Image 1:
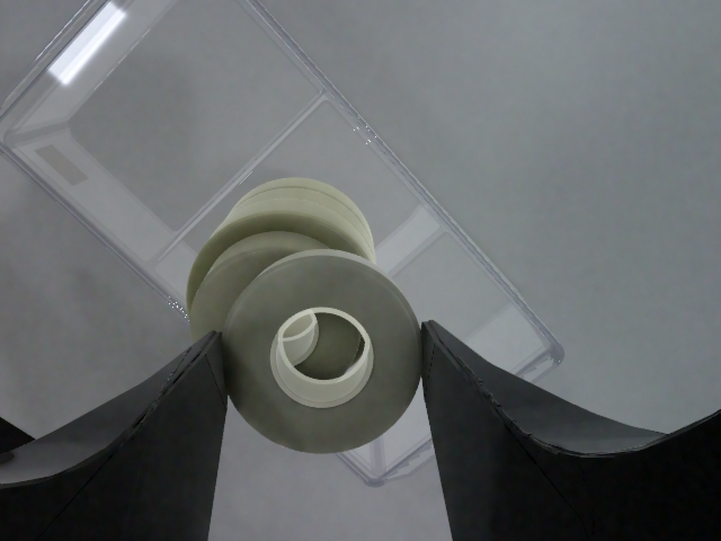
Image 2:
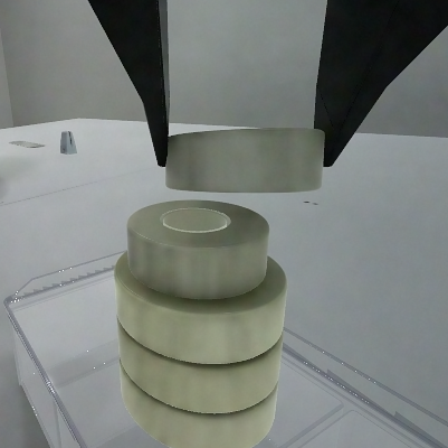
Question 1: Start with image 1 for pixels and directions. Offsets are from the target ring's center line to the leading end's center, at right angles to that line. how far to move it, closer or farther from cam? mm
farther, 4.7 mm
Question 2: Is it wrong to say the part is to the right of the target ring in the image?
No
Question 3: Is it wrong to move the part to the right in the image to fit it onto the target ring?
Yes
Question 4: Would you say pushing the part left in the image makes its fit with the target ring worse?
No
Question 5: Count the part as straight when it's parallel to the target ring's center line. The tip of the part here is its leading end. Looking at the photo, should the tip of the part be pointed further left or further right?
It should be pointed further left.
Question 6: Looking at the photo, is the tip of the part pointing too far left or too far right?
It's pointing too far right.
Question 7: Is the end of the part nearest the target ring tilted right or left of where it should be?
right
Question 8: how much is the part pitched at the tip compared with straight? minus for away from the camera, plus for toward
-12.4°
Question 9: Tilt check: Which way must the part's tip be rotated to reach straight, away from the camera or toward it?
The tip must be rotated 12.4° toward the camera.
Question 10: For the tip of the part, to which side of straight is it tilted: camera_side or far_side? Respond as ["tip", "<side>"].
["tip", "far_side"]
